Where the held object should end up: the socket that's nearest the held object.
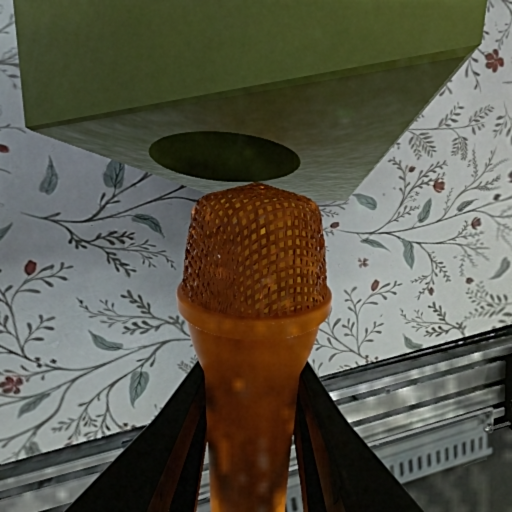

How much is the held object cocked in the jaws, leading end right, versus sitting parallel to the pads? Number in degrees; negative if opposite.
0

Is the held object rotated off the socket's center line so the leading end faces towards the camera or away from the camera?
Towards

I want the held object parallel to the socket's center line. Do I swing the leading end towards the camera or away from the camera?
Away

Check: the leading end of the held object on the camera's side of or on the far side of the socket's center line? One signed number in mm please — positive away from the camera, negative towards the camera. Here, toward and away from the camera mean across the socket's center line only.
-11.8

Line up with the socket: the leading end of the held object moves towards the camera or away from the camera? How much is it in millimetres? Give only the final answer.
Away, 11.8 mm

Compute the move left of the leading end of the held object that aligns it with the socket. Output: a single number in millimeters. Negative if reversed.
9.7

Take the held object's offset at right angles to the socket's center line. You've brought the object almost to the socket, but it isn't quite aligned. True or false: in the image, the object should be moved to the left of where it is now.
True
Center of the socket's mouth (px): [228, 165]
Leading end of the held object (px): [257, 181]
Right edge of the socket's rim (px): [298, 168]
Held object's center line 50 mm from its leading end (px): [253, 328]
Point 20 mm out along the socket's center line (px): [227, 222]
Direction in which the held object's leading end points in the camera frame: [0.03, -0.97, -0.22]
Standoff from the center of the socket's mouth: 7.9 mm
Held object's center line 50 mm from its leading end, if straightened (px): [253, 336]
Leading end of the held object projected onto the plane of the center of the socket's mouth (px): [258, 154]
